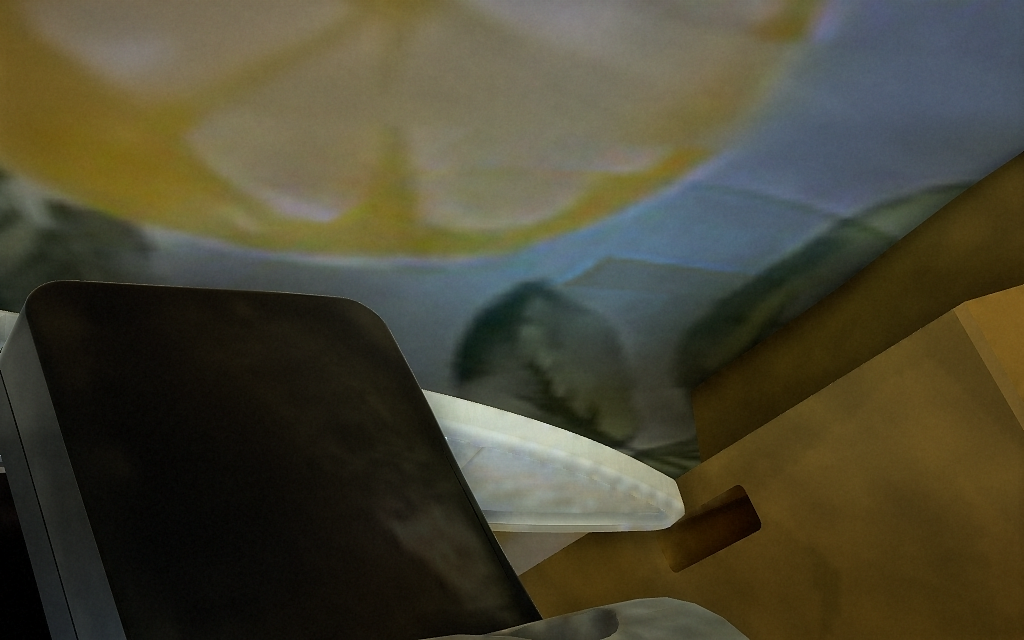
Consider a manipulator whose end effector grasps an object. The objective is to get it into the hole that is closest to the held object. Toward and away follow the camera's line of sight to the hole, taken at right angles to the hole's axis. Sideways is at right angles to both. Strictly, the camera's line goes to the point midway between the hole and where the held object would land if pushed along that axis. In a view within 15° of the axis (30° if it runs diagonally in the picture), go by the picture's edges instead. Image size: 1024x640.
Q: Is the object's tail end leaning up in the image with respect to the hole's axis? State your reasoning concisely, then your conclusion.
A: Leading end at (674, 506)
10 mm back along its center line: (574, 488)
If it were straight, that would be at (581, 542)
The difference has a component of 52.1 px up in the image
At about 13.82 px/mm, that's 52.1 / 13.82 = 3.8 mm
Its tail end leans asin(3.8 / 10) = 22° that way, so its leading end points down in the image
Answer: Yes

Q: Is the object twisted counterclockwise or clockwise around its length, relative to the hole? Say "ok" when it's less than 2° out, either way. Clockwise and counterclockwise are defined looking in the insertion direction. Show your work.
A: Across its leading end, its midline runs from (669, 491) to (679, 522)
Matched to the hole, that would run from (671, 489) to (677, 523)
So it's rolled about 10° counterclockwise
Answer: Counterclockwise
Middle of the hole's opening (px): (706, 530)
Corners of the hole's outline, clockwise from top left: (653, 532), (741, 482), (764, 527), (673, 574)
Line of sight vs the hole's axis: 46°
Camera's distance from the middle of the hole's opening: 10.0 cm
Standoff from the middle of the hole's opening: 2.8 mm
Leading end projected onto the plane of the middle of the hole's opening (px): (698, 497)
